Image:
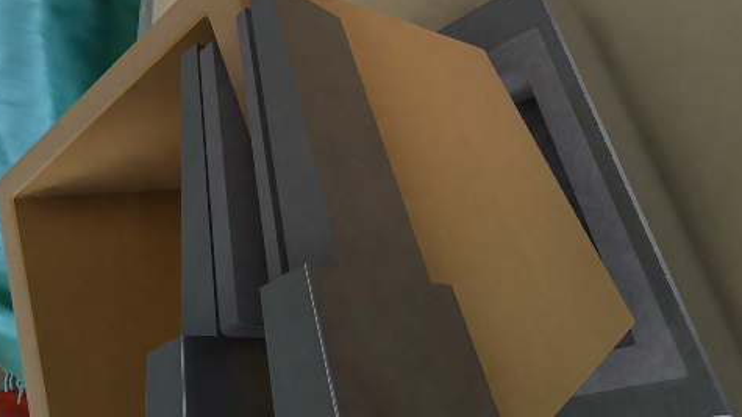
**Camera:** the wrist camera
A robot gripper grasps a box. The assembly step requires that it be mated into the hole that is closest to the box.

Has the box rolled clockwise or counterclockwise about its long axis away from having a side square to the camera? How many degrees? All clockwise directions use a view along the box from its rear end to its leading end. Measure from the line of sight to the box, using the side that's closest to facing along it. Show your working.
Across its leading end, its midline runs from (382, 116) to (498, 372)
Square to the camera, that would run from (403, 105) to (471, 378)
So it's rolled about 12° counterclockwise
So: Counterclockwise, 12°
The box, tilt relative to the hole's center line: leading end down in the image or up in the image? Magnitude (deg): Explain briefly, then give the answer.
Leading end at (435, 233)
50 mm back along its center line: (330, 256)
If it were straight, that would be at (326, 238)
The difference has a component of 18.2 px down in the image
At about 4.55 px/mm, that's 18.2 / 4.55 = 4.0 mm
Its rear end leans asin(4.0 / 50) = 5° that way, so its leading end points up in the image
So: Up, 5°
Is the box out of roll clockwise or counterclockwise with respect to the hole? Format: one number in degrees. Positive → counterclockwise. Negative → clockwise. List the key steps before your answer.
Across its leading end, its midline runs from (382, 116) to (498, 372)
Matched to the hole, that would run from (392, 109) to (484, 376)
So it's rolled about 6° counterclockwise
So: 6
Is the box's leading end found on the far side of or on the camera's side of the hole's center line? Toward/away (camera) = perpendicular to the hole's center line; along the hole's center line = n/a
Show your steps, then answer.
Leading end at (435, 233), hole at (451, 234)
Gap along the axis ≈ 18.3 mm
Pushed straight in, it lands at (463, 231)
Its miss has a component of 12.0 px towards the camera
Scale that way ≈ 2.79 px/mm
Offset = 12.0 / 2.79 = 4.3 mm
So: Camera's side
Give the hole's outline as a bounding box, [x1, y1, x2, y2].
[326, 63, 636, 397]
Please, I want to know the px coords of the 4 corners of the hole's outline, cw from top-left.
(326, 159), (521, 63), (636, 345), (384, 397)
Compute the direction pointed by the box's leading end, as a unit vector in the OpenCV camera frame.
[0.59, 0.10, 0.80]
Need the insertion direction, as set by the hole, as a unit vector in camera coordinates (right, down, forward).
[0.61, 0.18, 0.77]
